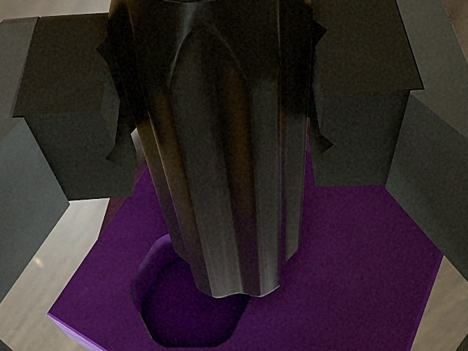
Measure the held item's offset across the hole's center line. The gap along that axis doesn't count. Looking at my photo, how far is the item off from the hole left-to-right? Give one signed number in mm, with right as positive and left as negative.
+10.0 mm

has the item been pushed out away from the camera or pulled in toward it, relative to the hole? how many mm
pushed out away from the camera, 3.0 mm

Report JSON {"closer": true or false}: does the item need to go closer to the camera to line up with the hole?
{"closer": true}

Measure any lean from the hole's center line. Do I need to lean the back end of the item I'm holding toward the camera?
Yes.

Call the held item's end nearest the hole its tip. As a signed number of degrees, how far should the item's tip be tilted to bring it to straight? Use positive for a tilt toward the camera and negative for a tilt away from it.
-3°
